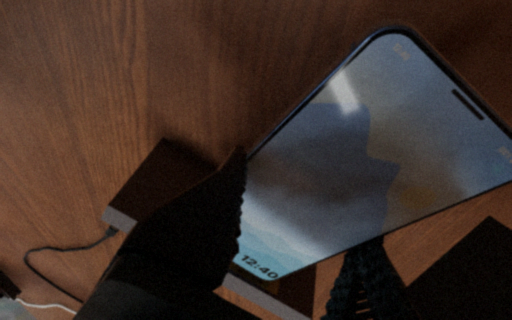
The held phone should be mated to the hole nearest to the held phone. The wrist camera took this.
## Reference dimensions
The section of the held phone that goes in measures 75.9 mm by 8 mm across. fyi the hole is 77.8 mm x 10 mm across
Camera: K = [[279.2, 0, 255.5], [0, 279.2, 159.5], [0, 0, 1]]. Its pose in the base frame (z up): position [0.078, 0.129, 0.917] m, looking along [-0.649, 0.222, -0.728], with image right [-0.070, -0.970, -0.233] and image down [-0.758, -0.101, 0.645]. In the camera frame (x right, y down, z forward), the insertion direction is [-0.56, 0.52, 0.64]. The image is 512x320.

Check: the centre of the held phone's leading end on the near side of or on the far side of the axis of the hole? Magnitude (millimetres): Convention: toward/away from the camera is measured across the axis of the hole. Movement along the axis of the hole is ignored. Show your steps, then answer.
Leading end at (225, 252), hole at (225, 256)
Gap along the axis ≈ 7.3 mm
Pushed straight in, it lands at (220, 255)
Its miss has a component of 4.2 px to the near side
Scale that way ≈ 1.25 px/mm
Offset = 4.2 / 1.25 = 3.4 mm
Answer: near side, 3.4 mm
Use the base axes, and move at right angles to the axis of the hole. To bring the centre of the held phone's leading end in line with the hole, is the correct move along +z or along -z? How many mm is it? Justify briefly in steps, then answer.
Move toward the bottom of the picture ≈ 2.4 mm, along [-0.52, -0.63, 0.58]
Move to the far side ≈ 3.4 mm, along [-0.36, -0.45, -0.82]
z: 2.4 × 0.58 + 3.4 × -0.82 = -1.4 mm
Answer: -z, 1.4 mm
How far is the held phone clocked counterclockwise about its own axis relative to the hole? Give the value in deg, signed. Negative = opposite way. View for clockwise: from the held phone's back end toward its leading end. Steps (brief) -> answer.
Across its leading end, its midline runs from (183, 226) to (264, 275)
Matched to the hole, that would run from (182, 227) to (264, 275)
So it's rolled about 1° clockwise
Answer: -1
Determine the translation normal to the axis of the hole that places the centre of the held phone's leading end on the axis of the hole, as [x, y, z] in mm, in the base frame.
[-2.5, -3.0, -1.4]
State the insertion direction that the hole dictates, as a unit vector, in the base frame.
[-0.77, 0.63, 0.00]
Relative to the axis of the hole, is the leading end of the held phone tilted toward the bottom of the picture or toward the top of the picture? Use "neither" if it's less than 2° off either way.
neither
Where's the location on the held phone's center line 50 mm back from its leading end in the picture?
(269, 224)
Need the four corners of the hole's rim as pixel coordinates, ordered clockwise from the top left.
(180, 222), (270, 275), (267, 288), (173, 235)
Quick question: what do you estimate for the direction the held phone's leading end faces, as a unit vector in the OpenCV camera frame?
[-0.56, 0.53, 0.64]
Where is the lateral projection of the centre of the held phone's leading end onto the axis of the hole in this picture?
(230, 253)
